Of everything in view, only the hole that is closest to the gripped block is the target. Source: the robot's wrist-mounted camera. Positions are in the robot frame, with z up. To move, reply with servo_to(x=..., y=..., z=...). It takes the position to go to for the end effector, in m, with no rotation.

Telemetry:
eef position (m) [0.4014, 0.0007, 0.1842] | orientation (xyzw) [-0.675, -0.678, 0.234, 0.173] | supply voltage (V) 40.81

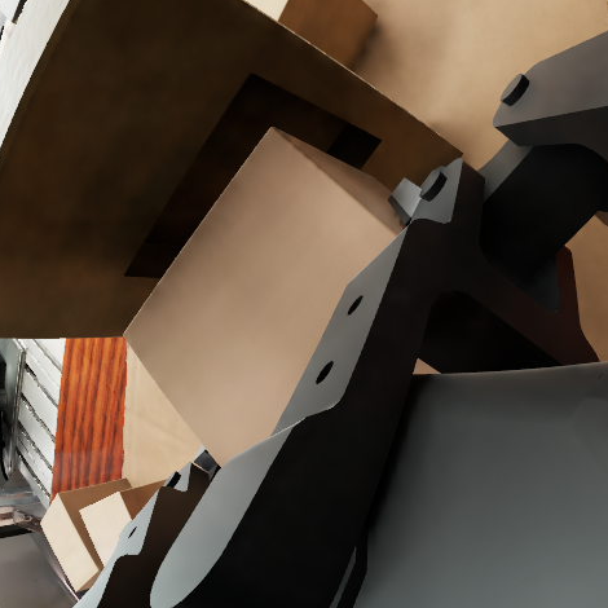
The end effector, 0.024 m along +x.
servo_to(x=0.4254, y=0.0007, z=0.1842)
